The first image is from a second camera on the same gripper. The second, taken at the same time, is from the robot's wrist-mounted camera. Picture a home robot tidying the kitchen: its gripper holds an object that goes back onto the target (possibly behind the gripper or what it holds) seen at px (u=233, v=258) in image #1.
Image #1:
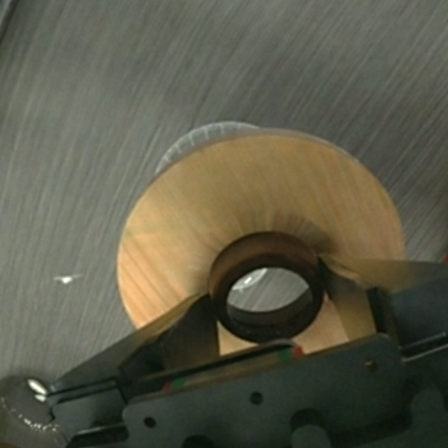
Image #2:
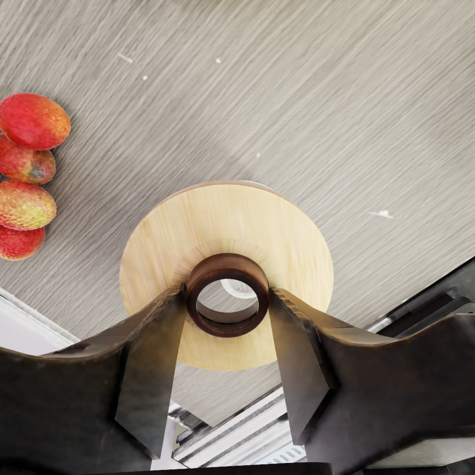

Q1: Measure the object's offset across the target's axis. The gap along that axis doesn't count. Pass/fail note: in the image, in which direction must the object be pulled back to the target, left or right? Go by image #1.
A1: Left

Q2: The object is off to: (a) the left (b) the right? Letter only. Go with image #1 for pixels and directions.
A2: b

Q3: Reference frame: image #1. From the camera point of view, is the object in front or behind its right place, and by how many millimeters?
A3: Behind, 1.6 mm

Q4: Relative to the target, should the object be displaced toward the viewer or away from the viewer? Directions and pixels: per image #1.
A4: Toward the viewer

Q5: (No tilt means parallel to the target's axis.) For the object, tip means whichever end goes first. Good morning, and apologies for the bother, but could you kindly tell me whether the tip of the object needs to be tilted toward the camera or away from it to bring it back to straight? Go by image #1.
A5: Away

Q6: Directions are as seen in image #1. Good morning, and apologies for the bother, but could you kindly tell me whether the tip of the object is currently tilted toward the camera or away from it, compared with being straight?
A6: Toward

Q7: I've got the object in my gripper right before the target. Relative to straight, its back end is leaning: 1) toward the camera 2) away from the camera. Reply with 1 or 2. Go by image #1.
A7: 2
